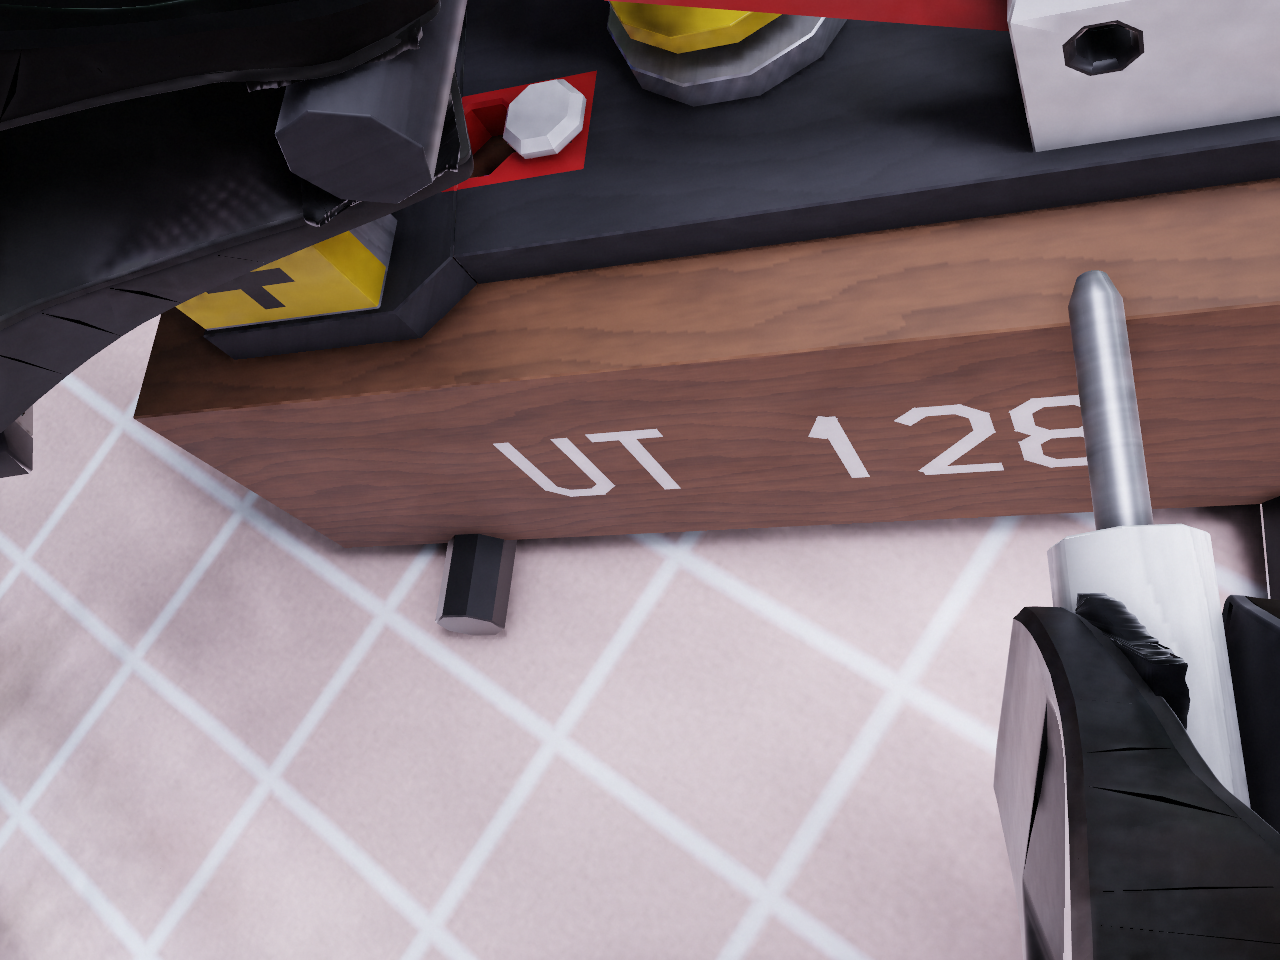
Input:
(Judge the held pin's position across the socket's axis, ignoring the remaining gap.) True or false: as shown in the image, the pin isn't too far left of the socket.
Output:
False

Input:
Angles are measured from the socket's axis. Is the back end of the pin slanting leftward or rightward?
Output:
It slants rightward.

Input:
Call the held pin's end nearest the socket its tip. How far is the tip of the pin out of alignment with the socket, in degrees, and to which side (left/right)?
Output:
5 degrees, left

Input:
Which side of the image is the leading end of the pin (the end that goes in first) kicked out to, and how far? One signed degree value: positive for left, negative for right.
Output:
5°

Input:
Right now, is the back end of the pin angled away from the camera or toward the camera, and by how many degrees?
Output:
Away from the camera, 10 degrees

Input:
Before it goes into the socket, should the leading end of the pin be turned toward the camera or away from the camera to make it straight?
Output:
away

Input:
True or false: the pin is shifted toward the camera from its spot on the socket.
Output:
True

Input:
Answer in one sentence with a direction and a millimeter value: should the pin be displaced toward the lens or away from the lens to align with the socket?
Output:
It should be displaced 3 mm away from the lens.
